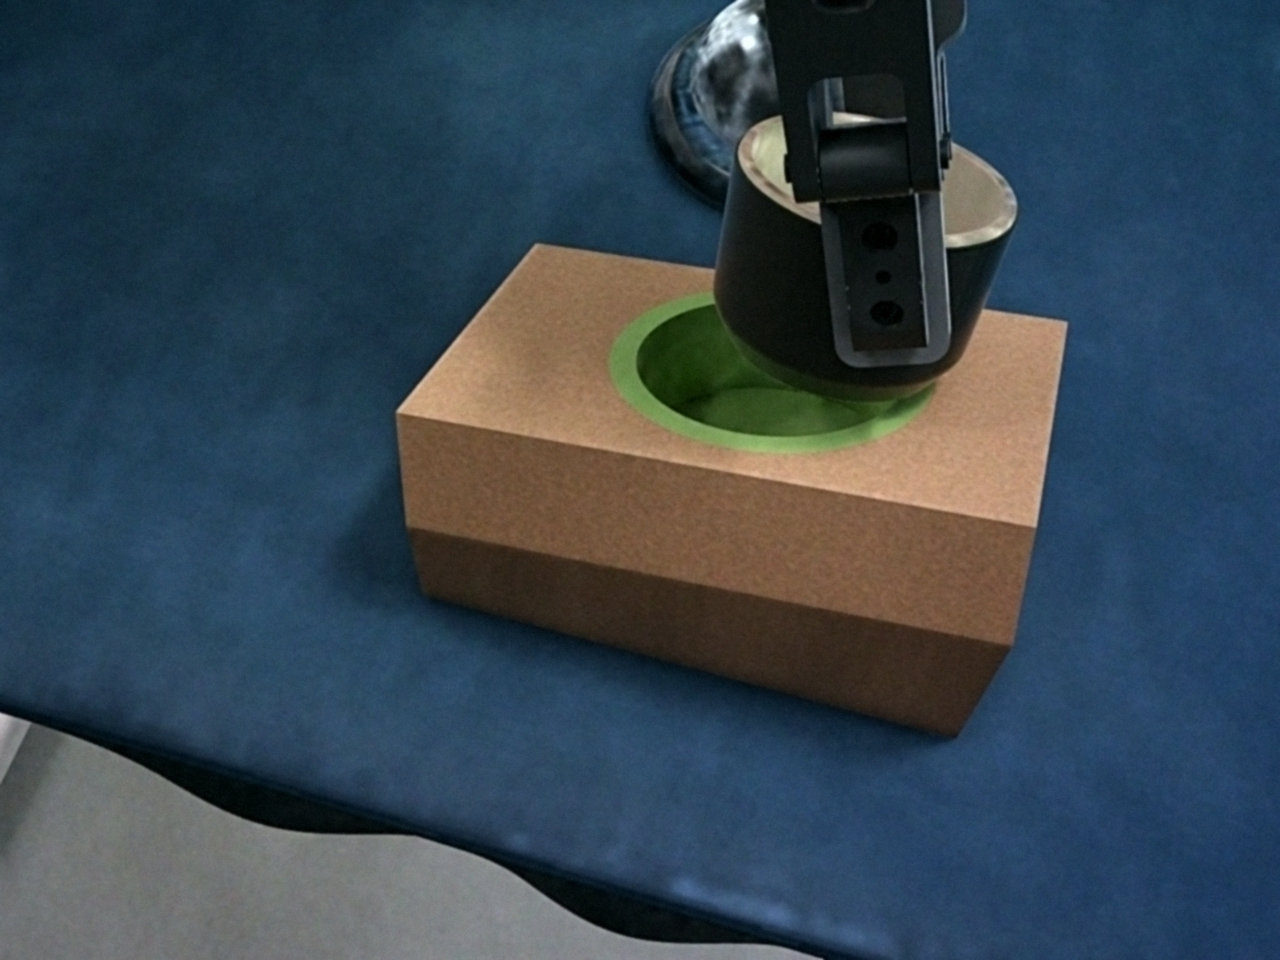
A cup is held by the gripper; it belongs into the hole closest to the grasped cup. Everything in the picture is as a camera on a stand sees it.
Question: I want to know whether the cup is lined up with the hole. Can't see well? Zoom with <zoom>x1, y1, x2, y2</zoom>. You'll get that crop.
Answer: <zoom>410, 90, 1080, 760</zoom>
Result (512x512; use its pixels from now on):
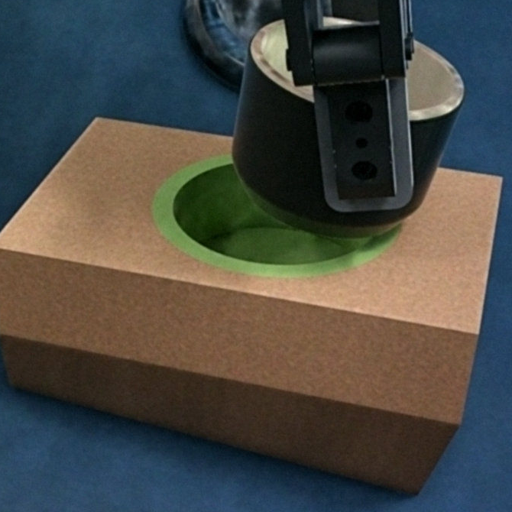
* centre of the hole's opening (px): [276, 208]
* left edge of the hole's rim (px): [173, 201]
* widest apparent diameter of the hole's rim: 208 px
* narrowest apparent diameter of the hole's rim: 104 px
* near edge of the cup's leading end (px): [319, 237]
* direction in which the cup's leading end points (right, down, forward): [-0.16, 0.79, 0.59]
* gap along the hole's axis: 7 mm
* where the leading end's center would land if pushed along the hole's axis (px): [319, 213]
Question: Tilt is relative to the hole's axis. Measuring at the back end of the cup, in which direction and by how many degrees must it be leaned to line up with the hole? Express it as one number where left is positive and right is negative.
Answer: +9°
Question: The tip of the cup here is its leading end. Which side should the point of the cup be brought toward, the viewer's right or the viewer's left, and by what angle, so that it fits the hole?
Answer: The viewer's right, 9°
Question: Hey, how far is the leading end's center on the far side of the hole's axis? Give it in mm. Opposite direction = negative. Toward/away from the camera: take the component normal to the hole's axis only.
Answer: -1
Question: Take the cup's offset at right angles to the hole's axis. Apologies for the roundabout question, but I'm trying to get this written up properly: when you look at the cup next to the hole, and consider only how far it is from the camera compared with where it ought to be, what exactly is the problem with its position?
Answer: It's too close to the camera
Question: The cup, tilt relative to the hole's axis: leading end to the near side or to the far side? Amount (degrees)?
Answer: far side, 1°
